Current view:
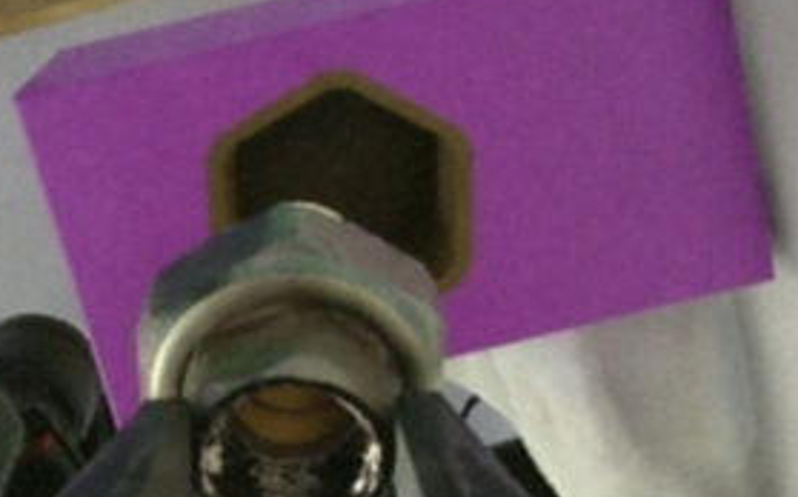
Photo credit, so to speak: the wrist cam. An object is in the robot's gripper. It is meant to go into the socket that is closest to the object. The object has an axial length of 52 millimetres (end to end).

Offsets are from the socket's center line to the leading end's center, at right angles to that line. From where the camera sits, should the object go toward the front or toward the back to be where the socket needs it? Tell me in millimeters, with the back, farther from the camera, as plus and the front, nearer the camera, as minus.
+2.7 mm

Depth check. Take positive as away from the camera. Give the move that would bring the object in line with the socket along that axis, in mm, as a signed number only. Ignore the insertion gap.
+2.7

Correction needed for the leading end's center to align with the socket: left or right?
Right

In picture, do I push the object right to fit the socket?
Yes

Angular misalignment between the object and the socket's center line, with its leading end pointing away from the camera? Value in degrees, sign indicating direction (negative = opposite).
-7

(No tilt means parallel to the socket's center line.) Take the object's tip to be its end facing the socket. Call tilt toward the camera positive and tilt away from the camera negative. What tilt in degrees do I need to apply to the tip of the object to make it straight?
-7°

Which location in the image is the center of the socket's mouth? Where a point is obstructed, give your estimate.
(341, 211)

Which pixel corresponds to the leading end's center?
(297, 253)

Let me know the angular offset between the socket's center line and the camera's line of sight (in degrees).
19

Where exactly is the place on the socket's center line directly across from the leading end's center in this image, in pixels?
(347, 266)

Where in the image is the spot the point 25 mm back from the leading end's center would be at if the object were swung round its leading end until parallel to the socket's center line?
(297, 318)

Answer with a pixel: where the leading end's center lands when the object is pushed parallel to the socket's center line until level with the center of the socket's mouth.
(297, 200)

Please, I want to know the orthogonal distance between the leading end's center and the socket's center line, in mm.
8.3
